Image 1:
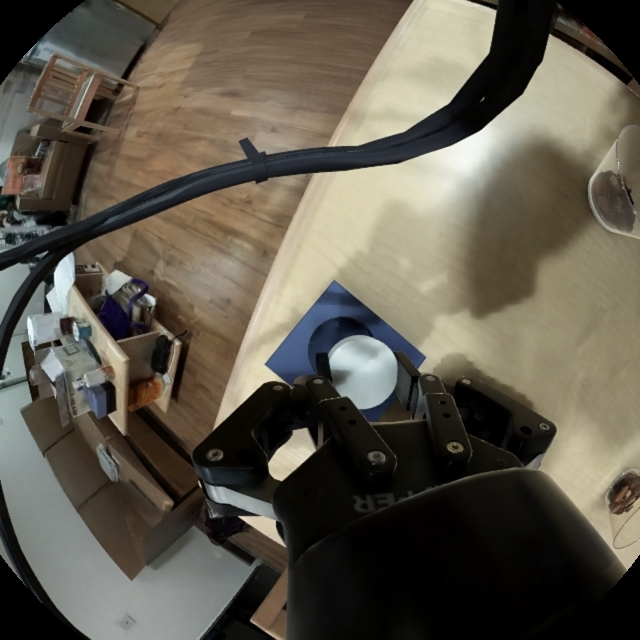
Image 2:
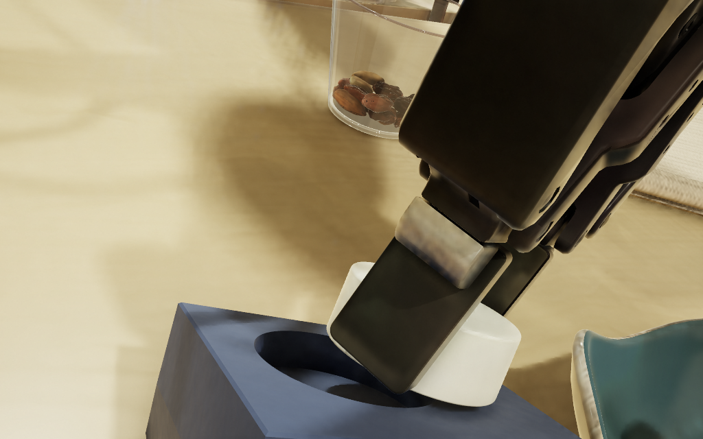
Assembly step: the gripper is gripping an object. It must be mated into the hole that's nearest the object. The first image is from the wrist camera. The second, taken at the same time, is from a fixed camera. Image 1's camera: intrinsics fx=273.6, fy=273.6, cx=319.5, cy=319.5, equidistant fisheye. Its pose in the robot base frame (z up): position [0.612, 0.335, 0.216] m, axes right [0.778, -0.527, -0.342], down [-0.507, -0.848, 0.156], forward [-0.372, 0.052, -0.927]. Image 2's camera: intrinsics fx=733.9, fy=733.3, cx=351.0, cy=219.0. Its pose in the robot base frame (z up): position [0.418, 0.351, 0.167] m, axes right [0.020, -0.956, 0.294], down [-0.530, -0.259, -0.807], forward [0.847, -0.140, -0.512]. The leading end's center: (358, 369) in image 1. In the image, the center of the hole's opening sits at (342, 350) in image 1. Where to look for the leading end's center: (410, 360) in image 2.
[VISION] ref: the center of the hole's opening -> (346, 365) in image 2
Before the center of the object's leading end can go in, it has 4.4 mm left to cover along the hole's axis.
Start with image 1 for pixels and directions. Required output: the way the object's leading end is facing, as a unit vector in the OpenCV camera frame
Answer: [-0.03, -0.02, 1.00]
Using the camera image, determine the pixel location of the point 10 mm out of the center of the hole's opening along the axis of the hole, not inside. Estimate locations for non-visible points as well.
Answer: (344, 351)
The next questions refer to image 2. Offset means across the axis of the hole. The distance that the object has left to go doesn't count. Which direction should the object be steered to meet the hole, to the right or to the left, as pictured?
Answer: It should be steered to the left.
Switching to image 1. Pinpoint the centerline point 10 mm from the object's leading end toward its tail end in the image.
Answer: (361, 372)
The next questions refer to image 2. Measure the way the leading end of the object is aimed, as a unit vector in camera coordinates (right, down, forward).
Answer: [-0.36, 0.92, 0.13]
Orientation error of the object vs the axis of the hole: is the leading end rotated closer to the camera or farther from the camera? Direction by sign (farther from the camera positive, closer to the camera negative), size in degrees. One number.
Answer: +1
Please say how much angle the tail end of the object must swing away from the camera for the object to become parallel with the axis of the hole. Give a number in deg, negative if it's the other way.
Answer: +1
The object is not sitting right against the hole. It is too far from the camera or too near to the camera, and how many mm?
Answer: Too far from the camera, by 5.7 mm.
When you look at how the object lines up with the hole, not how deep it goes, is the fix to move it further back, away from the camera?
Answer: No
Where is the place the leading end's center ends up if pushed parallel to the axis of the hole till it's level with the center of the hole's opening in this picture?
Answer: (405, 377)
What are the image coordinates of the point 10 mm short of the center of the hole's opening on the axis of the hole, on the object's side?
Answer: (358, 326)
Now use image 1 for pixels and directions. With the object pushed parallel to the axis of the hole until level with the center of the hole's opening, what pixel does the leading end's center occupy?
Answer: (357, 368)
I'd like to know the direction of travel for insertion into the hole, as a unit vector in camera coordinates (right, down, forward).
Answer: [-0.03, 0.08, 1.00]
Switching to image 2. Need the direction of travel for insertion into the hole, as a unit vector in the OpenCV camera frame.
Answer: [-0.27, 0.96, 0.10]
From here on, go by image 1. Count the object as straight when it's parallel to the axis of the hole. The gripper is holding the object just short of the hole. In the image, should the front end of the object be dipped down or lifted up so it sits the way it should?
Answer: down
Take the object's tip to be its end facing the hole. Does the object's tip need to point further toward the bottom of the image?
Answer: Yes
